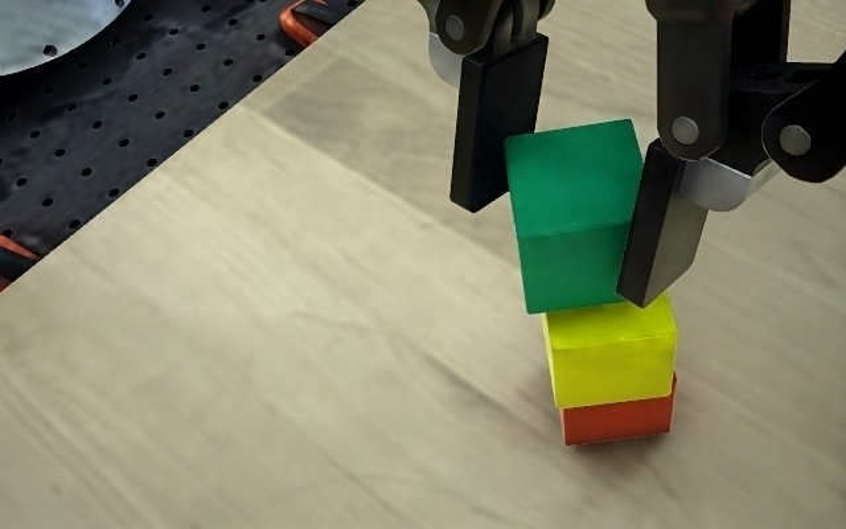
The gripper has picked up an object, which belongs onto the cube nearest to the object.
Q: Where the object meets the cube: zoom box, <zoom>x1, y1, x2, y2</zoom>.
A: <zoom>400, 100, 770, 470</zoom>
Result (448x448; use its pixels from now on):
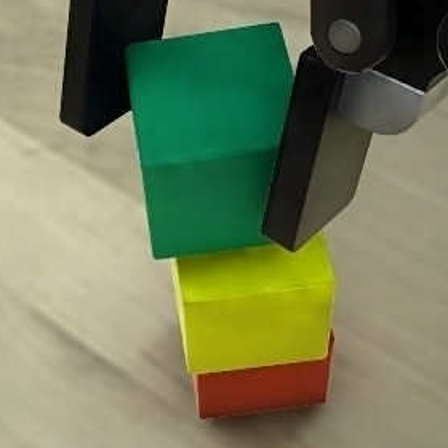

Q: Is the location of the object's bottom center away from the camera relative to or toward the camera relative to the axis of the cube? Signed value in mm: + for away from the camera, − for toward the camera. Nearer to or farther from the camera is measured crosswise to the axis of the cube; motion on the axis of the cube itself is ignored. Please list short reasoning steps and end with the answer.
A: Bottom at x=217, y=190, cube at x=245, y=227
Gap along the axis ≈ 3.0 mm
Pushed straight on, it lands at x=217, y=199
Its miss has a component of 28.7 px away from the camera
Scale that way ≈ 4.13 px/mm
Offset = 28.7 / 4.13 = 6.9 mm
Answer: 6.9

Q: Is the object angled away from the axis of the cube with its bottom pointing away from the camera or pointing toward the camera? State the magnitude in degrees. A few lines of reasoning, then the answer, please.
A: If it were straight, the object would be seen about 37° from end-on
It's seen about 37° from end-on
Its tail end leans 37 - 37 = 0°
Answer: 0°

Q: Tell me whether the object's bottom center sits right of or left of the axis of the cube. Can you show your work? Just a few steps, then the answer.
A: Bottom at x=217, y=190, cube at x=245, y=227
Gap along the axis ≈ 3.0 mm
Pushed straight on, it lands at x=217, y=199
Its miss has a component of 27.7 px left
Scale that way ≈ 5.17 px/mm
Offset = 27.7 / 5.17 = 5.4 mm
Answer: left
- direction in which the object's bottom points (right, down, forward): [0.16, 0.59, 0.79]
